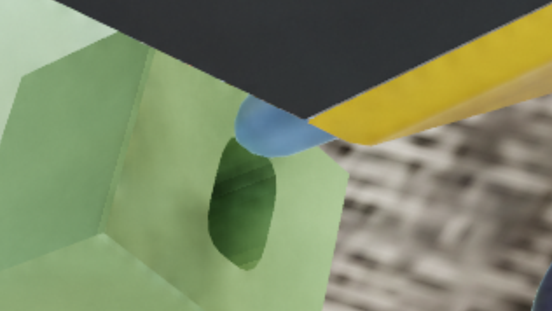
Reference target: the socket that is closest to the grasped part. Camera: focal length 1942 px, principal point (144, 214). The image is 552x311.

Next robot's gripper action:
Swing the grasped part's tail end 8° down in the image and 13° towards the camera, pivoting on its leading end. Move the grasped part 5.8 mm down in the image and 2.8 mm away from the camera. Then guide it straight in.
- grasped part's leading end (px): (239, 139)
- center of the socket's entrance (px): (243, 202)
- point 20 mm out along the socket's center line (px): (405, 143)
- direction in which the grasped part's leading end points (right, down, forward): [-0.77, 0.44, 0.47]
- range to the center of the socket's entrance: 19.0 cm
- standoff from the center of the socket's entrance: 4.5 mm
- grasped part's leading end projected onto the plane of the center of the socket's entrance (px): (205, 152)
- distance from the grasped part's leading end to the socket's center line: 6.4 mm
